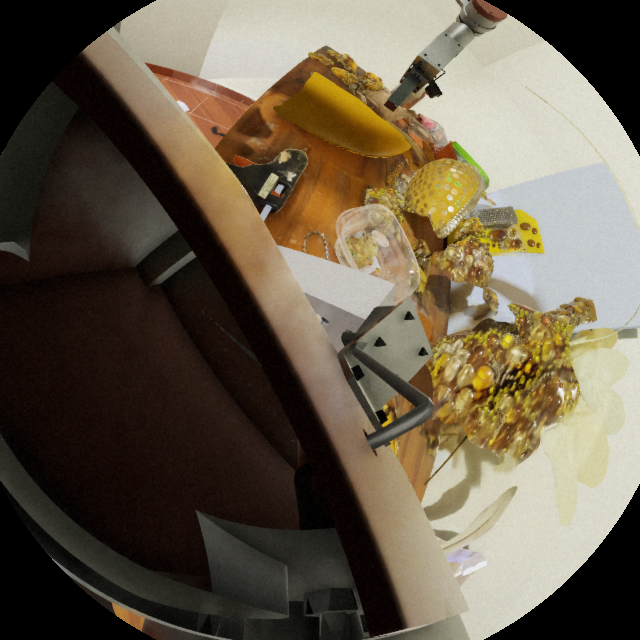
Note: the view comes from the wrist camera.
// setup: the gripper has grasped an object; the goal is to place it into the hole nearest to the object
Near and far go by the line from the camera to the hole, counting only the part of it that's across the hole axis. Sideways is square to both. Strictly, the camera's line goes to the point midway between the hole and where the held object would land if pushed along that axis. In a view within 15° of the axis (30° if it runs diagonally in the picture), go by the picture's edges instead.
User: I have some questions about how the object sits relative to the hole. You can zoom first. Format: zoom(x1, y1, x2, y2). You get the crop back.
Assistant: zoom(250, 260, 350, 360)
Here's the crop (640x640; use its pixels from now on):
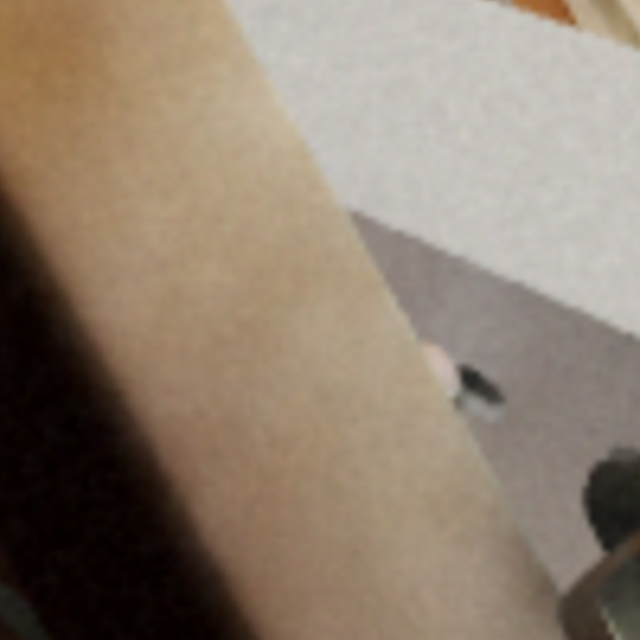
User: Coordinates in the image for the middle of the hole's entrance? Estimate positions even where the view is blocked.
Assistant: (477, 394)
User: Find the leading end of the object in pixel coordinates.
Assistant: (440, 366)
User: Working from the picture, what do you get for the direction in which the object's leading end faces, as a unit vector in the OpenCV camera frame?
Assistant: [0.71, -0.53, 0.46]
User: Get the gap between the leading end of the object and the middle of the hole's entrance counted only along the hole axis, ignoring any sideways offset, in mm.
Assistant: 1.3 mm
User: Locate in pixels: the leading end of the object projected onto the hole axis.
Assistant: (471, 401)
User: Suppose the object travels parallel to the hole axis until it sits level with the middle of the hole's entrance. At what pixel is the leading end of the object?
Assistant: (447, 359)
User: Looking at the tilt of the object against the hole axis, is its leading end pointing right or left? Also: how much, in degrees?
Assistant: Can't tell exactly from this view: probably between 11° left and 16° right. I'd look again from closer, or from another side.
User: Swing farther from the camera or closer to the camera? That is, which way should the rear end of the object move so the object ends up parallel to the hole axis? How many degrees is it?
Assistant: Unclear from this view: probably between 10° closer and 18° farther. I'd look again from closer, or from another side.
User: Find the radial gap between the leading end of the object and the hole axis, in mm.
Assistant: 5.6 mm
